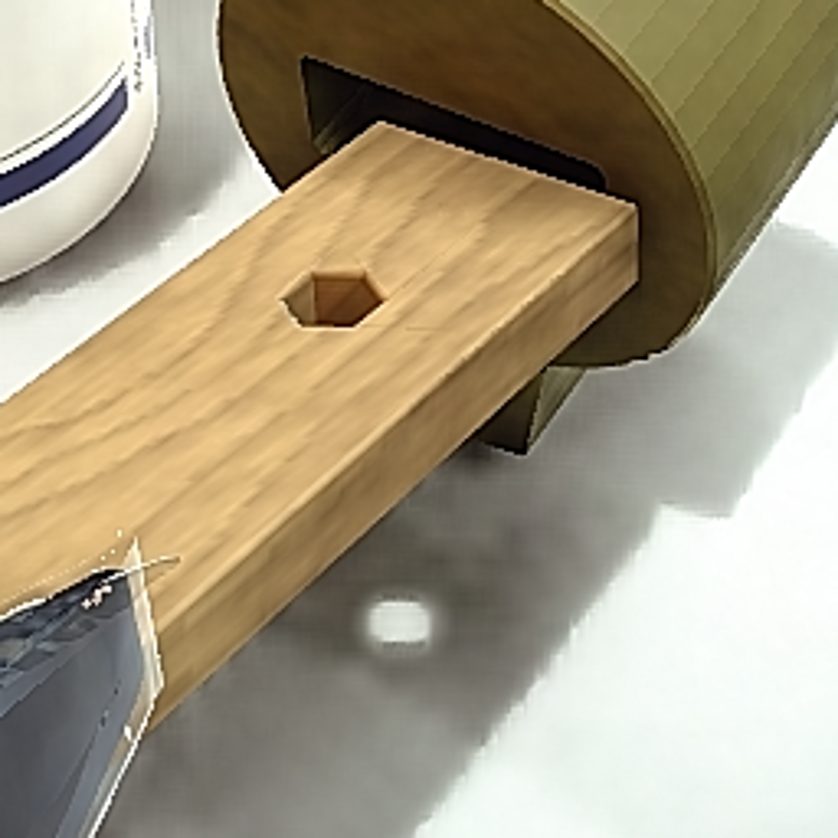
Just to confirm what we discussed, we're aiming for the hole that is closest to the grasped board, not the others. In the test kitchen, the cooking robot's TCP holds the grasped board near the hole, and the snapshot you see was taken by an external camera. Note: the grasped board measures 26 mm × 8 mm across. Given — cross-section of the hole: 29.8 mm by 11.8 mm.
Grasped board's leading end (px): (505, 197)
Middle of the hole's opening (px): (450, 158)
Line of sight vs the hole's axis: 55°
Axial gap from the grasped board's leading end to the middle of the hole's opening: 0.1 cm
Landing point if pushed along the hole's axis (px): (514, 186)
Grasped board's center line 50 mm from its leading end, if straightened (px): (157, 636)
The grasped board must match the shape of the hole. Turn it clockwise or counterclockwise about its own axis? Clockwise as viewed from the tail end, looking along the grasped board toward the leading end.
Clockwise
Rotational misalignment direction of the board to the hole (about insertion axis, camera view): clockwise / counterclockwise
counterclockwise
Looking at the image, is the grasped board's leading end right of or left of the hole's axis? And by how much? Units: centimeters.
Right, 0.6 cm
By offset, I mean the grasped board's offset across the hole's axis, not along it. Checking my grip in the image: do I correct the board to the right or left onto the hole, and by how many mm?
Left, 6 mm
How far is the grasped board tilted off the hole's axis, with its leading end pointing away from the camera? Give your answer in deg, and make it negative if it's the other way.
10
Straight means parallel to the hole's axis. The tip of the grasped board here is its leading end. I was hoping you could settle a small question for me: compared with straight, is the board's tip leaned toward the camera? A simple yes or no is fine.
No
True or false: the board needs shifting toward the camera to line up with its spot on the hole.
False
